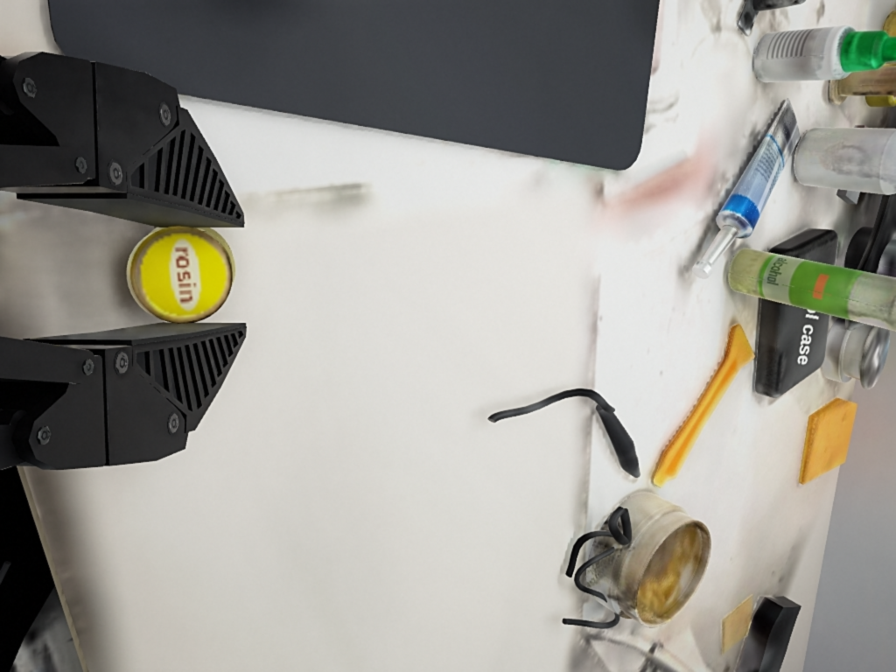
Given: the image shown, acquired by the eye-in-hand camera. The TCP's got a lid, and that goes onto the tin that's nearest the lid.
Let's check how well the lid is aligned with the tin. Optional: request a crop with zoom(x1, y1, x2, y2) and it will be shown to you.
zoom(70, 140, 300, 370)
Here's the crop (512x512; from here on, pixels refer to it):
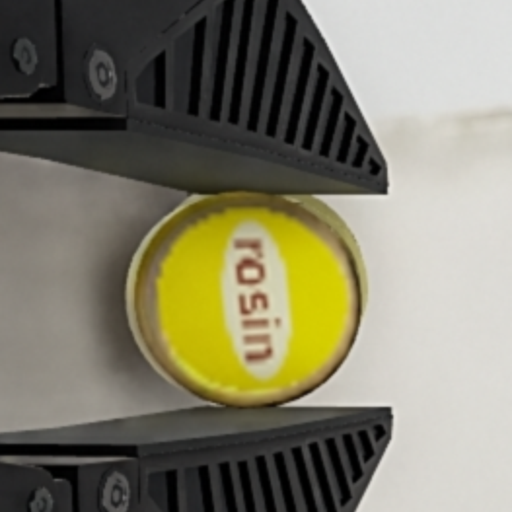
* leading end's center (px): (241, 301)
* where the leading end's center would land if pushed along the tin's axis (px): (233, 295)
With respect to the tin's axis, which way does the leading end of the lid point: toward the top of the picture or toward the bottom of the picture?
down
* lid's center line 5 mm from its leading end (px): (250, 300)
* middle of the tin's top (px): (277, 290)
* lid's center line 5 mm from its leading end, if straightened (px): (250, 307)
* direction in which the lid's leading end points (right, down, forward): [-0.57, -0.06, 0.82]
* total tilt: 11 deg
